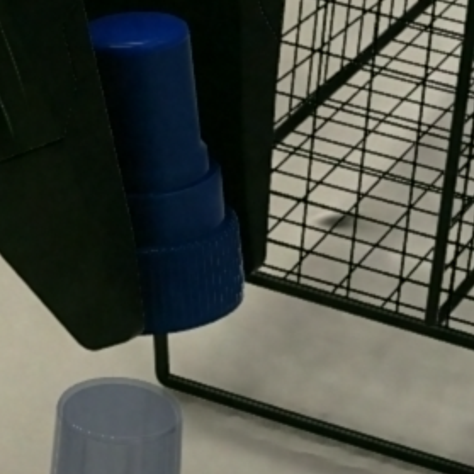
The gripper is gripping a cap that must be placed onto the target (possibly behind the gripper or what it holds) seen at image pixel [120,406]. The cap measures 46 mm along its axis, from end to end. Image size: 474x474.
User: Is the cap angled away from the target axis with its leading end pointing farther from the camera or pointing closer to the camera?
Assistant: Closer

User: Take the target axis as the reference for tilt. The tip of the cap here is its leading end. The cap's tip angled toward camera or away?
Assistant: toward

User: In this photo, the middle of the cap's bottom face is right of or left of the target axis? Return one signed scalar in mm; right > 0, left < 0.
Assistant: 4.5

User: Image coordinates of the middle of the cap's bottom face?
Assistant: (155, 302)

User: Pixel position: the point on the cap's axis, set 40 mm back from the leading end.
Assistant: (133, 59)

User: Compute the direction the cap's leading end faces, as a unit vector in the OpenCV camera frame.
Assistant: [0.07, 0.91, 0.41]

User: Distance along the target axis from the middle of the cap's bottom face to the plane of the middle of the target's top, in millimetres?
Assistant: 19.7 mm

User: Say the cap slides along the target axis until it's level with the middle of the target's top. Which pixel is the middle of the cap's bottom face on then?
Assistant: (147, 409)

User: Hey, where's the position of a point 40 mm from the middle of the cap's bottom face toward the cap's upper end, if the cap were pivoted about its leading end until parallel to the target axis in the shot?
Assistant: (174, 69)
